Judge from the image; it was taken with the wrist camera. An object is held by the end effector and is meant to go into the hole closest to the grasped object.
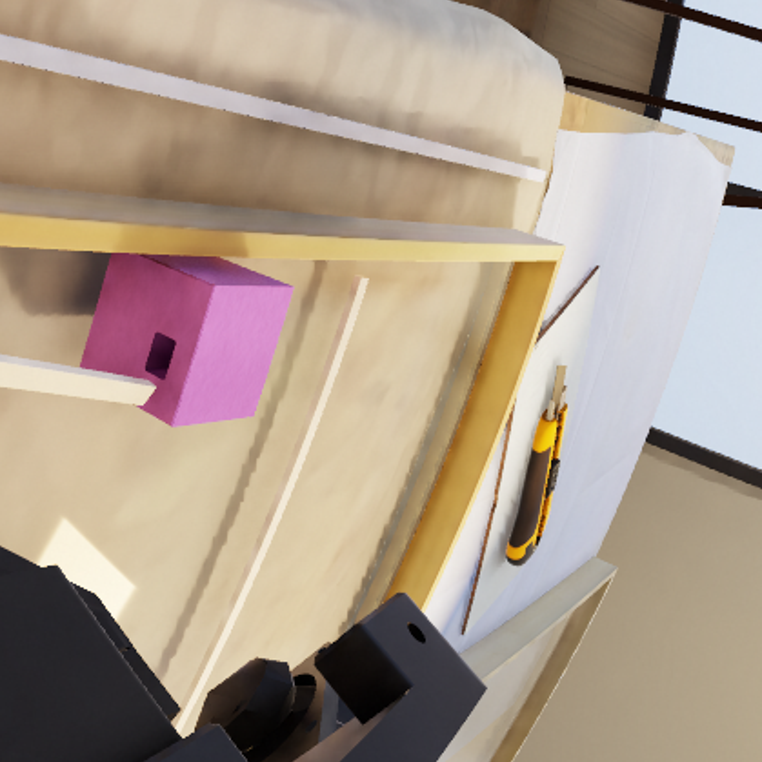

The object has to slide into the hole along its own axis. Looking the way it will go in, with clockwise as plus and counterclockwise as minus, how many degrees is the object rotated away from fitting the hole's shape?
+14°
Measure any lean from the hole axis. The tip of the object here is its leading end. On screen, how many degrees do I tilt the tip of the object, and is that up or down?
5°, up
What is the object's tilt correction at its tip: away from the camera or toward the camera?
The tip needs 12° toward the camera.
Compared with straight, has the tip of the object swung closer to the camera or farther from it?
farther
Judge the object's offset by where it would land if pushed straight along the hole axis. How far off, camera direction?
1.1 mm too close to the camera.
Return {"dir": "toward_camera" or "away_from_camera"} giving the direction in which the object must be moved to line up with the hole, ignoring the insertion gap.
{"dir": "away_from_camera"}
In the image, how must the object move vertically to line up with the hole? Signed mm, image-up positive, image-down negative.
+8.9 mm
